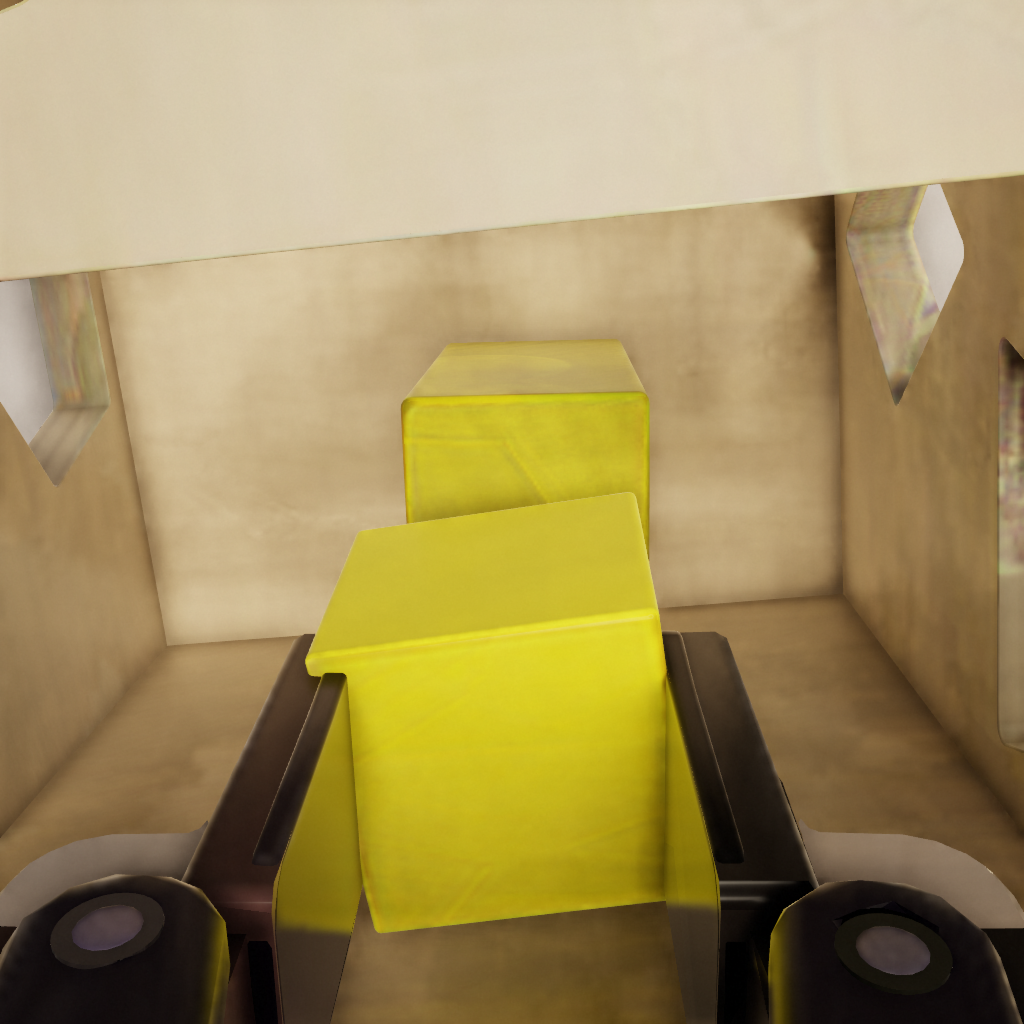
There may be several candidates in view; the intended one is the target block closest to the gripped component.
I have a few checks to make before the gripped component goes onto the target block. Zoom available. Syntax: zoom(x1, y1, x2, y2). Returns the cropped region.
zoom(140, 250, 690, 800)
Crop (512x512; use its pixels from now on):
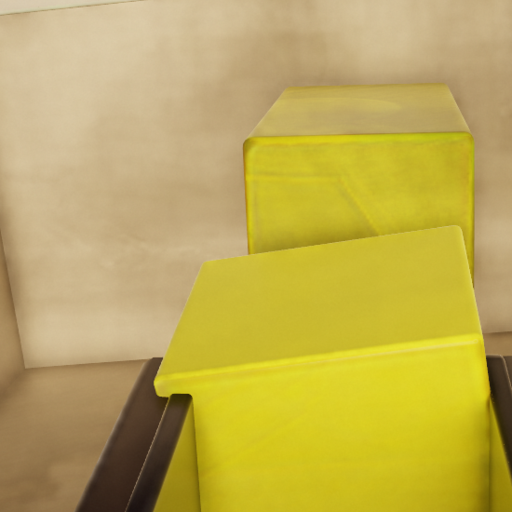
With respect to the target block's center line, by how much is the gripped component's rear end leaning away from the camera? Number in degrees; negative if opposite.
+6.4
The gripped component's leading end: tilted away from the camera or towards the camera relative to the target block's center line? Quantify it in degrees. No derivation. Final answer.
Towards, 6.4 degrees
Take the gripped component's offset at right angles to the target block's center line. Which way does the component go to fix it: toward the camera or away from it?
Toward the camera, 9.0 mm.
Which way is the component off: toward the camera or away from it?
Away from the camera, 9.0 mm.
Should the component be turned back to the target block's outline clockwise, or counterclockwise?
clockwise
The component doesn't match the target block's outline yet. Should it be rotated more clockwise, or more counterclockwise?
It should be rotated more clockwise.
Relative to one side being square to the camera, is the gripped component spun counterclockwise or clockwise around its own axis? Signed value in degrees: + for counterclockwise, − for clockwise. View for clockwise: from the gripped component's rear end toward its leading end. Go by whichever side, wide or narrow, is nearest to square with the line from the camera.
+12.2
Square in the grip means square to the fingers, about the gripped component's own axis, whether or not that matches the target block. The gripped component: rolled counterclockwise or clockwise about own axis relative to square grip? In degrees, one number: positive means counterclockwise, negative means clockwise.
+8.9
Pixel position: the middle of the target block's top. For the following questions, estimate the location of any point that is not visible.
(360, 248)
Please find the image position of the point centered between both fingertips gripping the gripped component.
(349, 448)
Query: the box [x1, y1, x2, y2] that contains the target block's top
[239, 132, 475, 356]
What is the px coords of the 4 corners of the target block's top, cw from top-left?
(239, 137), (475, 132), (475, 353), (251, 356)
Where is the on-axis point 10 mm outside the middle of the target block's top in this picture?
(358, 270)
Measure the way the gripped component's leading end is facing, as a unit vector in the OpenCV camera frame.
[0.03, -0.37, 0.93]
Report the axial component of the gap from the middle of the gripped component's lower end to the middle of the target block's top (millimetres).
15.0 mm
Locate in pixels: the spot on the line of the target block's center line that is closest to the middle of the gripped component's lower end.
(357, 282)
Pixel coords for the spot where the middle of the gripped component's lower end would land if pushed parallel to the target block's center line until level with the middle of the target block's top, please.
(353, 314)
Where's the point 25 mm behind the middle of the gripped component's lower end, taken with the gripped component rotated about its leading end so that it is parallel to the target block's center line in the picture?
(342, 452)
